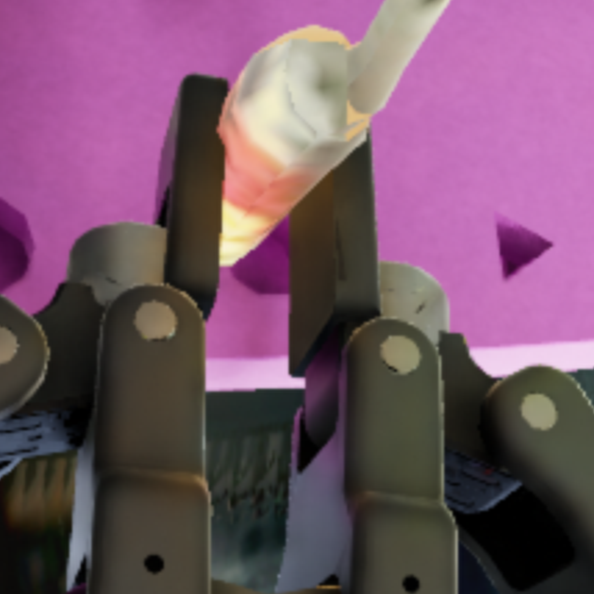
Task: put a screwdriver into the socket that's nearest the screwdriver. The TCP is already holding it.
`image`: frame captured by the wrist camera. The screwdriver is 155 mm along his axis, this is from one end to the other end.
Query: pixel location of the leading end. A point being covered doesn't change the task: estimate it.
(215, 220)

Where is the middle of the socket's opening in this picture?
(269, 248)

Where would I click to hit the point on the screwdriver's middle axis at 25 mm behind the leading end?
(240, 180)

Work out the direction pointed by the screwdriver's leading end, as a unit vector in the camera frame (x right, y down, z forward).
[-0.16, 0.37, 0.91]

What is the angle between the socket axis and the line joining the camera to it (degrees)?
23

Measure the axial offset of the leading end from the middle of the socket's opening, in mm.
13.4

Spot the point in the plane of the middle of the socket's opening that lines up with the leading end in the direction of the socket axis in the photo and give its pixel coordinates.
(201, 241)

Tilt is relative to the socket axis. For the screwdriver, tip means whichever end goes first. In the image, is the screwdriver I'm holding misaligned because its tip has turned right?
Yes

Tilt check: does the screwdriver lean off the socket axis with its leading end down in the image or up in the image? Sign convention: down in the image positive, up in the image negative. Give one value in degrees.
-4

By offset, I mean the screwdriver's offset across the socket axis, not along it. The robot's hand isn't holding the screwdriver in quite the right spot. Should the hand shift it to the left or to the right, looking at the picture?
It should shift it to the right.

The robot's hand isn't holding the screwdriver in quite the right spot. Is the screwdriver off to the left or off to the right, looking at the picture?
It's off to the left.
